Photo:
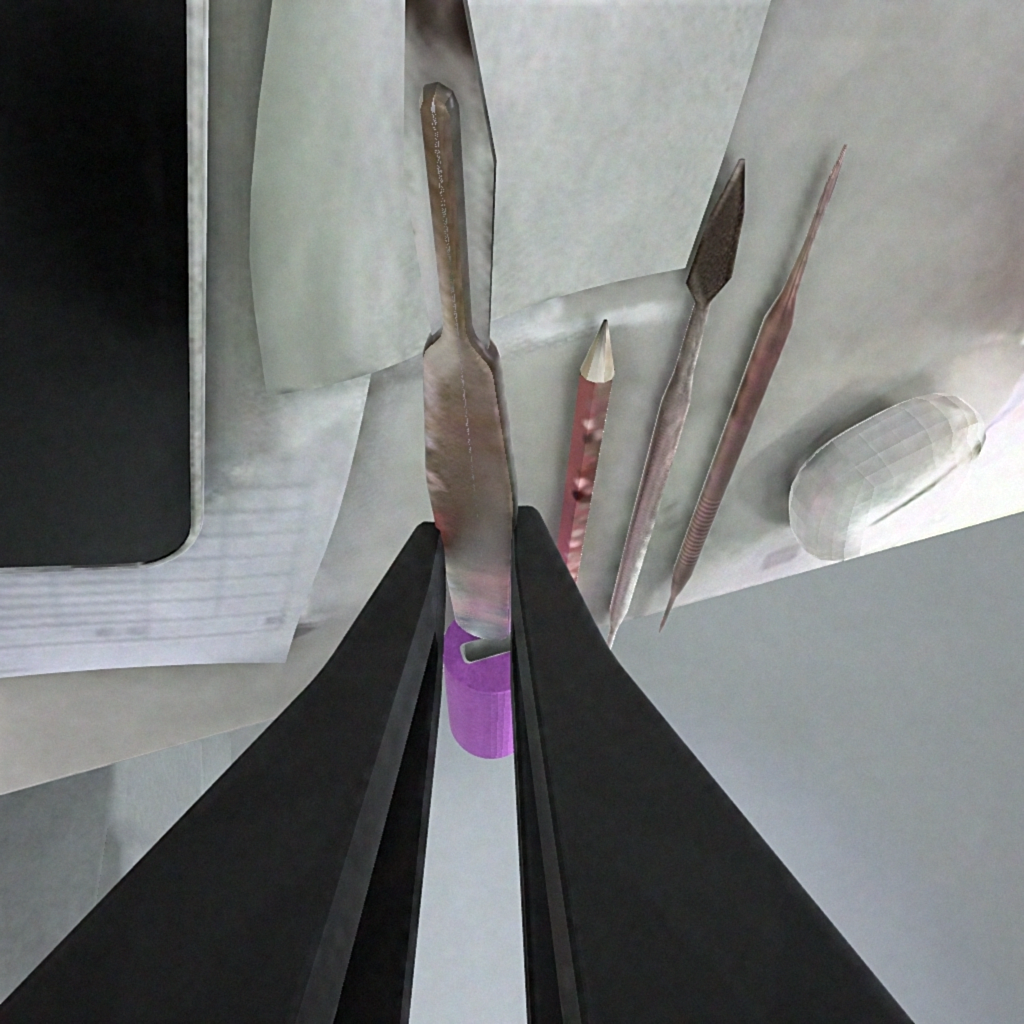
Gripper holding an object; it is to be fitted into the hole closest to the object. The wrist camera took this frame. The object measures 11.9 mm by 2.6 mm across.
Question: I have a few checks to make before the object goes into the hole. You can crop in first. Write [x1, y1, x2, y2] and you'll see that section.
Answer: [340, 420, 640, 720]
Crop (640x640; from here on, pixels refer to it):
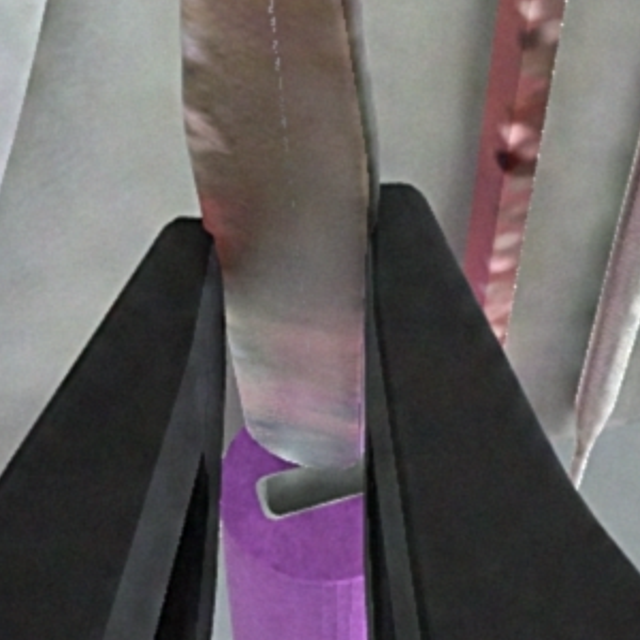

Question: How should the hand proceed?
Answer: Tilt the object's tail end 18° away from the camera, pivoting on its leading end. Roll it 34° counterclockwise, as seen from its tail end. Shift the object 2 mm right and 4 mm away from the camera. Then guide it straight in.

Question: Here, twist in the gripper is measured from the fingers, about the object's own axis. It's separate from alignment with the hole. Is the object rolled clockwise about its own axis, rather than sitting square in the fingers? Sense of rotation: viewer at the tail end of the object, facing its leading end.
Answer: yes
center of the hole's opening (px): [325, 482]
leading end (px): [306, 455]
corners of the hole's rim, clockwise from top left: [259, 479], [377, 446], [392, 484], [271, 518]
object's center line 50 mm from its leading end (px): [296, 311]
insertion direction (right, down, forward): [-0.03, 0.65, 0.76]
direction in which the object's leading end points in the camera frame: [-0.02, 0.38, 0.92]
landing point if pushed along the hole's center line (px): [307, 514]
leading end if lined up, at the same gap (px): [326, 422]
